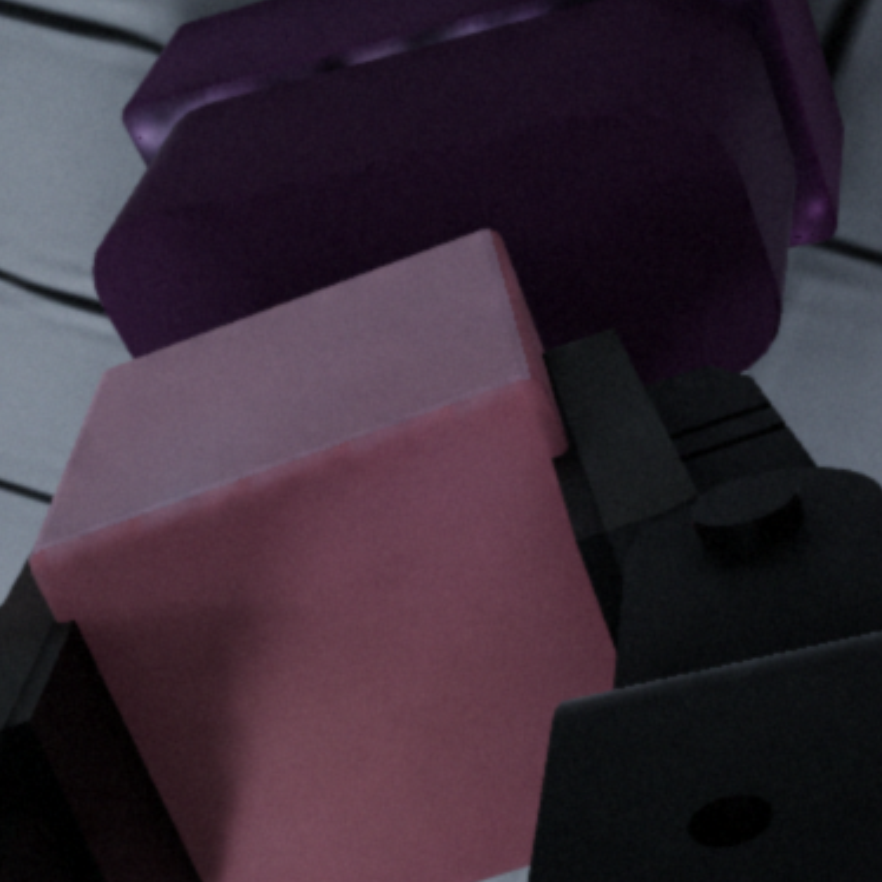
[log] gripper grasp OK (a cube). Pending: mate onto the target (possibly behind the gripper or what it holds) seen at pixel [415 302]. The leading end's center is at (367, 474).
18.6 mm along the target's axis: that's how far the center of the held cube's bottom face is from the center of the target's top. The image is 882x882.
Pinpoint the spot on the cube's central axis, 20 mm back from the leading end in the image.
(369, 594)

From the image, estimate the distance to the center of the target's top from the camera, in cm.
14.6 cm

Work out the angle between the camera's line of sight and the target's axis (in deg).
39.8°

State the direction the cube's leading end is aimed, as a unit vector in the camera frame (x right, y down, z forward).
[0.03, -0.35, 0.94]

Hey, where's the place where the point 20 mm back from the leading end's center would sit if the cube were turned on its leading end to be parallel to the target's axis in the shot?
(298, 665)

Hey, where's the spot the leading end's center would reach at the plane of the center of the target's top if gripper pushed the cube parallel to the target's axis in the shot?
(418, 331)

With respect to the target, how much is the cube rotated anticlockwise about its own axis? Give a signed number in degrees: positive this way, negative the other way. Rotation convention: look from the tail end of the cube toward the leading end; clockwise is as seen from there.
+0.5

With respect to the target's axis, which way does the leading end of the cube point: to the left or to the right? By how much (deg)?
left, 8.2°

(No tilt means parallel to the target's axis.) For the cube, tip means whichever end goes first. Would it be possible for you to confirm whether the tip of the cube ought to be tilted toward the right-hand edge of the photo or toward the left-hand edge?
It ought to be tilted toward the right-hand edge.

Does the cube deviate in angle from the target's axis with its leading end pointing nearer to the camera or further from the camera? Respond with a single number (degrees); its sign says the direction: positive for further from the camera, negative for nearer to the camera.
+23.3

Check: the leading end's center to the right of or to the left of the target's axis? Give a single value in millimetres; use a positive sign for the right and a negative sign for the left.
+1.2

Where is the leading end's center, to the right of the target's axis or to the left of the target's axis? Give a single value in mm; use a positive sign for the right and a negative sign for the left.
+1.2

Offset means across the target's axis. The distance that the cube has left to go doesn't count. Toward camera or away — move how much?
2.9 mm toward the camera.

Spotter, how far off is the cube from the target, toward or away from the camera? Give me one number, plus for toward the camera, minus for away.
-2.9 mm

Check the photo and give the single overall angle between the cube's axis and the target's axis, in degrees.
24.6°
